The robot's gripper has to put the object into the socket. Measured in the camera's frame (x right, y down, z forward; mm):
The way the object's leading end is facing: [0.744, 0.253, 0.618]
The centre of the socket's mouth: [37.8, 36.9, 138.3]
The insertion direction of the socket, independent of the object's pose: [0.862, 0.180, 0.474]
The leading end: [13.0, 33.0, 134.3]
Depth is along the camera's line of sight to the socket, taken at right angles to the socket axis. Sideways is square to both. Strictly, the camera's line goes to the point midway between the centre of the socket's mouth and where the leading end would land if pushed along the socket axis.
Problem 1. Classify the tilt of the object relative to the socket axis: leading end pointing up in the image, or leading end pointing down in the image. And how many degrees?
down, 3°
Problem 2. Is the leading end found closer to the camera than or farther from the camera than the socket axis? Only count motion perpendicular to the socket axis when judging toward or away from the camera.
farther
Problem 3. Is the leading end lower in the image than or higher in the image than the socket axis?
higher
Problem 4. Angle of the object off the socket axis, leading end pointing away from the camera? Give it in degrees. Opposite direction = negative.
11
